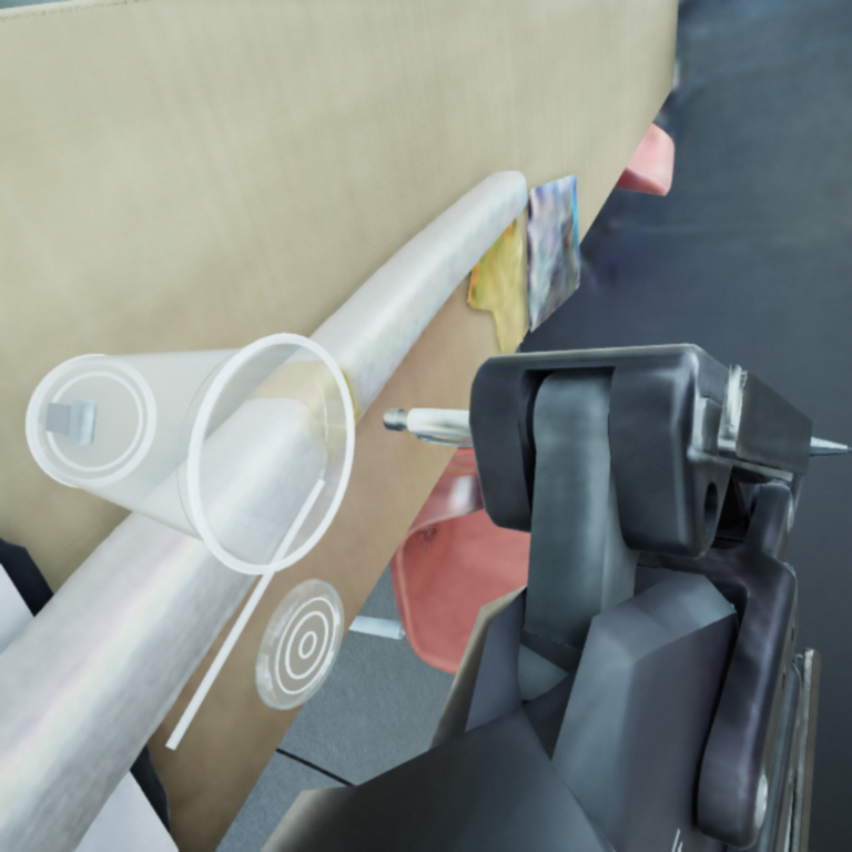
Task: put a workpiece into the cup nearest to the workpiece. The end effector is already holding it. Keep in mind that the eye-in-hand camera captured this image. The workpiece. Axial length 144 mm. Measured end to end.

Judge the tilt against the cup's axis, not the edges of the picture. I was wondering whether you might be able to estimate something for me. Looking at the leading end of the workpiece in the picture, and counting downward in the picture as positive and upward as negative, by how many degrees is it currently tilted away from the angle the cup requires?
+3°

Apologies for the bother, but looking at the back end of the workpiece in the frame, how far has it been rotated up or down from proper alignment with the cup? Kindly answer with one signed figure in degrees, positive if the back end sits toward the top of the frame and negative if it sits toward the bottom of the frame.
+3°

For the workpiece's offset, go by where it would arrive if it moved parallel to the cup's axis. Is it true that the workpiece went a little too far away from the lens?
Yes

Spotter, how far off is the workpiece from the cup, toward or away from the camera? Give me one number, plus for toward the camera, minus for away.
-8.1 mm

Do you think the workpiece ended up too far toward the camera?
No

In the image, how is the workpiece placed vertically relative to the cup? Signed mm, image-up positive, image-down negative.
+19.1 mm

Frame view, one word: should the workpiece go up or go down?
down

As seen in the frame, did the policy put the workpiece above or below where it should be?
Above

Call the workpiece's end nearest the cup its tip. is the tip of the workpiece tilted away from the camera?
yes
